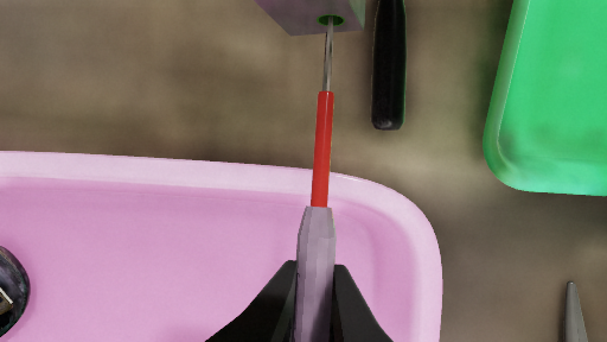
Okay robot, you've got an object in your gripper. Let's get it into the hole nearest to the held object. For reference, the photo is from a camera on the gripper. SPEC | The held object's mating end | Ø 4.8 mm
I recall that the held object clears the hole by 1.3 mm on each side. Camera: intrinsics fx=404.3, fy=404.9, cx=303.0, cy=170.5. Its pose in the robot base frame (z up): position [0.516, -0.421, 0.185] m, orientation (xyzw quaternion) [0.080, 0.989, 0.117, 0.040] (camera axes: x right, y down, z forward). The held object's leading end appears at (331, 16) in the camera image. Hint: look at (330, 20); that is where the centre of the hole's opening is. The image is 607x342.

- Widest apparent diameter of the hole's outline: 25 px
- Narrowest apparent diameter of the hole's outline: 10 px
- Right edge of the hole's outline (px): (343, 21)
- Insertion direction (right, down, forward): [0.06, -1.00, 0.04]
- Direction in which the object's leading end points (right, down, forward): [0.07, -1.00, 0.05]
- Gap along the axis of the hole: 0 mm
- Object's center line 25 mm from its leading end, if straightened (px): (326, 103)
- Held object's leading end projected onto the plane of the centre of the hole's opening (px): (331, 16)
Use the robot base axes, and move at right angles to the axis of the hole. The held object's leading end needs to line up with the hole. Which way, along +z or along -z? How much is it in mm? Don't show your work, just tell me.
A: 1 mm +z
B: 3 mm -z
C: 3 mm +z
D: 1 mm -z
B
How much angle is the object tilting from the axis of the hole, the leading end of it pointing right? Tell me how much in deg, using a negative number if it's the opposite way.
0
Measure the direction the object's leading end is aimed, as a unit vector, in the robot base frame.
[-0.21, -0.93, -0.29]
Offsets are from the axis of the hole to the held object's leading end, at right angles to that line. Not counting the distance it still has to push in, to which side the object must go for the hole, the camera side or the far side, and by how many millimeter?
To the far side, 3 mm.
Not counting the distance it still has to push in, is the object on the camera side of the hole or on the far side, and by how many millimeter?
On the camera side, 3 mm.
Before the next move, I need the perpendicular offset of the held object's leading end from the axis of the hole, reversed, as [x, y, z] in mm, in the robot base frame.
[0.1, 0.8, -2.6]
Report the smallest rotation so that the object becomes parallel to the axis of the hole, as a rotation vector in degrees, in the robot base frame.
[-1, 0, 0]
